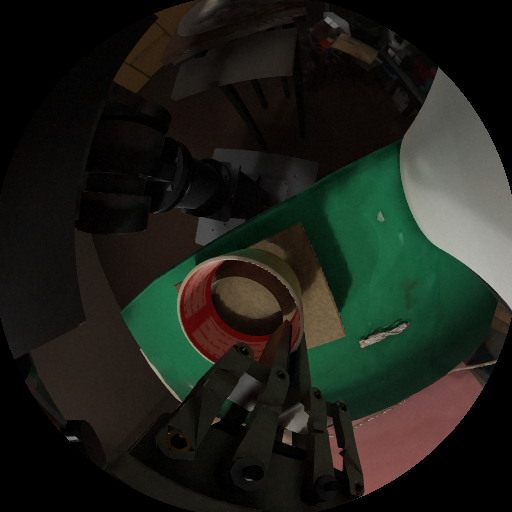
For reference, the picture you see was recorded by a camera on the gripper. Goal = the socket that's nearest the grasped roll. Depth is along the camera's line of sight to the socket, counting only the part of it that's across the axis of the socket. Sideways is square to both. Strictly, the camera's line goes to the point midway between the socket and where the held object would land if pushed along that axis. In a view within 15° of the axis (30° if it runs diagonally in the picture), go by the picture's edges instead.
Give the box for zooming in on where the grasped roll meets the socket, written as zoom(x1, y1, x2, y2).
zoom(150, 170, 370, 390)
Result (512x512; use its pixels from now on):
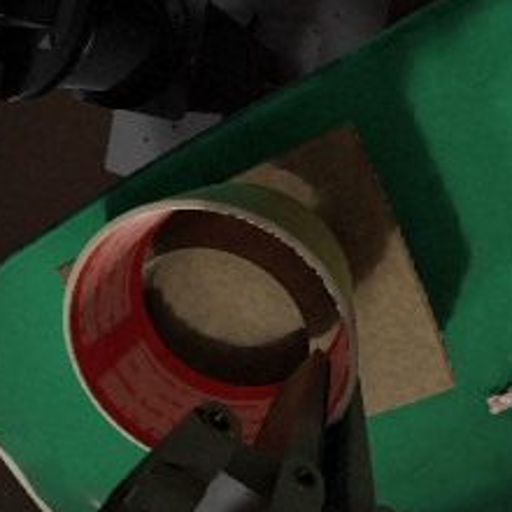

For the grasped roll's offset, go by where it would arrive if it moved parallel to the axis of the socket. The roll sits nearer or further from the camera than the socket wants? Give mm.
Nearer, 32.9 mm.

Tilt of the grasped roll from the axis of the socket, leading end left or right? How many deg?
1° left

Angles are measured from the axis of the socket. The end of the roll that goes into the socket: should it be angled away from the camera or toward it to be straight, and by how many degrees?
Toward the camera, 5°

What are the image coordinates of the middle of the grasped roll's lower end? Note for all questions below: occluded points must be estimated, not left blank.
(238, 295)

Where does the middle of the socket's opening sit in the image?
(209, 343)

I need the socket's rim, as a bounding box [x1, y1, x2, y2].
[122, 248, 308, 420]

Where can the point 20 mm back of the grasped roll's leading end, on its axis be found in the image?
(224, 316)

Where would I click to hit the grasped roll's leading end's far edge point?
(184, 369)

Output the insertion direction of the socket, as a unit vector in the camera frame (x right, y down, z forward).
[0.26, -0.18, 0.95]

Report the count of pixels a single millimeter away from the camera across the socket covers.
1.9

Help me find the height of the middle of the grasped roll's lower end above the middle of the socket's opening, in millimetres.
11.1

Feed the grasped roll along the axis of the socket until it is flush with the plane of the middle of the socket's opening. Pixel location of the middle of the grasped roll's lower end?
(246, 284)
